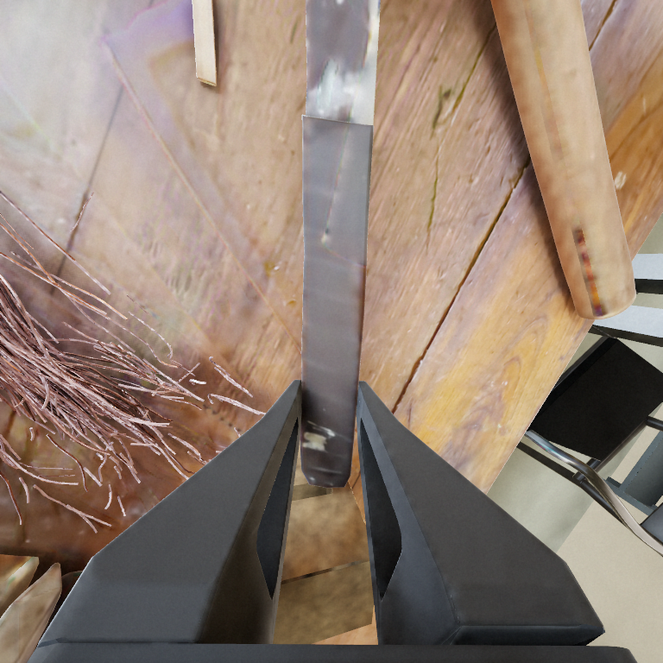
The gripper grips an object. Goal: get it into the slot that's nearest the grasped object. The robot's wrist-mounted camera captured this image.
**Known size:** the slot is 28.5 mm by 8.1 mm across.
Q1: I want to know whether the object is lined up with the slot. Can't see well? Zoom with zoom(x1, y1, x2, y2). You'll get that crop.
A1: zoom(220, 300, 450, 530)
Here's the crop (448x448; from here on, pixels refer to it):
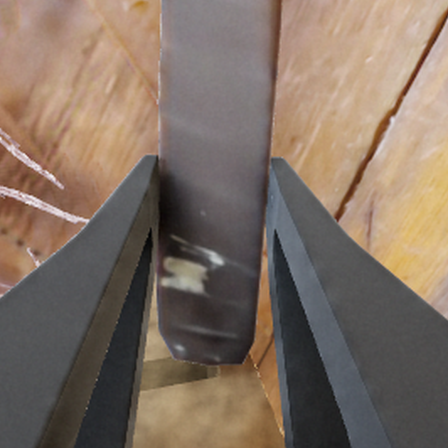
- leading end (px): (202, 361)
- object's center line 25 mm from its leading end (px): (206, 270)
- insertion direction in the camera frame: [-0.04, 0.97, 0.25]
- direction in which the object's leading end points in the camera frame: [-0.04, 0.97, 0.25]
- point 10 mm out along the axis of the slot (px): (160, 337)
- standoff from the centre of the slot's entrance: 3 mm
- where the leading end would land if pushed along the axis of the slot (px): (202, 371)

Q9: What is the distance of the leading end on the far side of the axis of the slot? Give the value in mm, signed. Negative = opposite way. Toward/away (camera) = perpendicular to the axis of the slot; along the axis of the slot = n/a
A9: 0

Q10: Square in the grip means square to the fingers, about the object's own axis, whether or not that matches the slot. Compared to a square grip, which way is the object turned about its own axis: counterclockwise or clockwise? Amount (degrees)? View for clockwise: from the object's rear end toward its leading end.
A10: 10 degrees clockwise

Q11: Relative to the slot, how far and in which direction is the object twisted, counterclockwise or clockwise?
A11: It's twisted 24° clockwise.

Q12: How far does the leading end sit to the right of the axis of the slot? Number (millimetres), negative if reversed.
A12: 10

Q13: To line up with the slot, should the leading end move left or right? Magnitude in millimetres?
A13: 10 mm left
